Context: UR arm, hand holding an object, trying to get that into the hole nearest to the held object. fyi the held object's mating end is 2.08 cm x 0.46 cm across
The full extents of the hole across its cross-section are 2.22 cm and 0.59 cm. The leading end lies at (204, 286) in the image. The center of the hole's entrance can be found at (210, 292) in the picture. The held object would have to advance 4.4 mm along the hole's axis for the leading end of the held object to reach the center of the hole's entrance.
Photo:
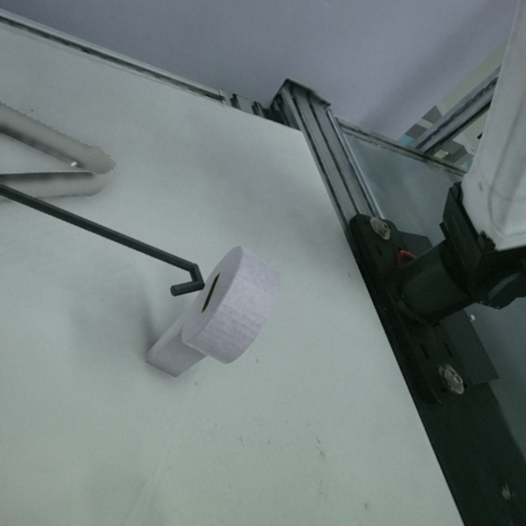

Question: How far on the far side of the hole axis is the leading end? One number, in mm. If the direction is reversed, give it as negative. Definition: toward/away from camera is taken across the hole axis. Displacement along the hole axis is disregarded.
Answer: -3.0
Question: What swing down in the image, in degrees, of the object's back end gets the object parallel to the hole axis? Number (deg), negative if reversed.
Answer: -8
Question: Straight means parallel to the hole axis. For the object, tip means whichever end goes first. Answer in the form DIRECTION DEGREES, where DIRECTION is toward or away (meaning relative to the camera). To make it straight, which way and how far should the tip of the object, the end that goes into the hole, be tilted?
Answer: away 6
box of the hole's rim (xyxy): [201, 273, 219, 312]
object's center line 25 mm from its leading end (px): (151, 265)
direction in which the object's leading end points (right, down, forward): [0.90, 0.39, 0.19]
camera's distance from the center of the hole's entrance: 19.6 cm
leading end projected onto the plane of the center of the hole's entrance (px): (213, 291)
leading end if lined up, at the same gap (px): (202, 287)
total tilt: 11 deg
